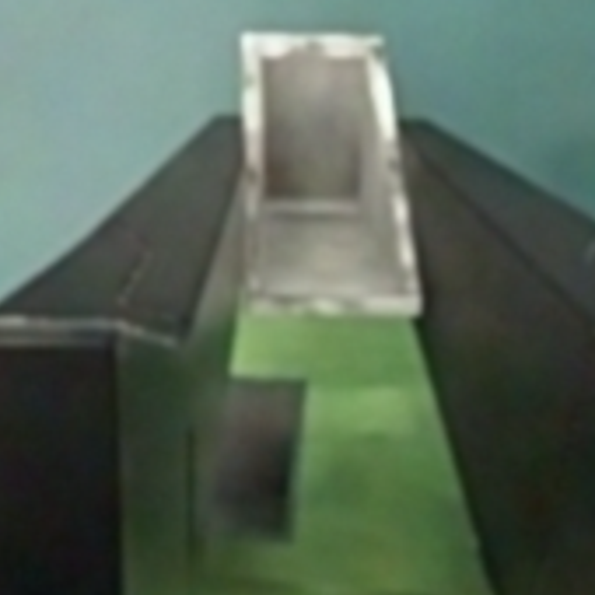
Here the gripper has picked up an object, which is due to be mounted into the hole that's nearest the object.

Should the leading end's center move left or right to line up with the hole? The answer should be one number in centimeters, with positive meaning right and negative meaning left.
-1.24

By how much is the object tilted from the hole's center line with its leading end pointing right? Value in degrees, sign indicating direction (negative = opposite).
0

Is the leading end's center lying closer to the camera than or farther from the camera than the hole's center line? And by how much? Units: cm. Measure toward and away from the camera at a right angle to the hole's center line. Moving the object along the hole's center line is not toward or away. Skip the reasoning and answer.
0.53 cm farther

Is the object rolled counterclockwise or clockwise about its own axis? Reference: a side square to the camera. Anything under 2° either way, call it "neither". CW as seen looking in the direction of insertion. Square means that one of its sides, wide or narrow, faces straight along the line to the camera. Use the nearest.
counterclockwise

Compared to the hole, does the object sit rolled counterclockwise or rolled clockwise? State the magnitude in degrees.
8° counterclockwise

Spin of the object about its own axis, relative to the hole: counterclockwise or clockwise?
counterclockwise
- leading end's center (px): [317, 266]
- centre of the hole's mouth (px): [214, 441]
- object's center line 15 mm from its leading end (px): [320, 148]

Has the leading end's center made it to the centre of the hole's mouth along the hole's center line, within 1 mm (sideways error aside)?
no
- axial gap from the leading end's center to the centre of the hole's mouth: 2.03 cm
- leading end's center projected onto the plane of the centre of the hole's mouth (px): [314, 422]
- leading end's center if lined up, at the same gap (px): [214, 279]
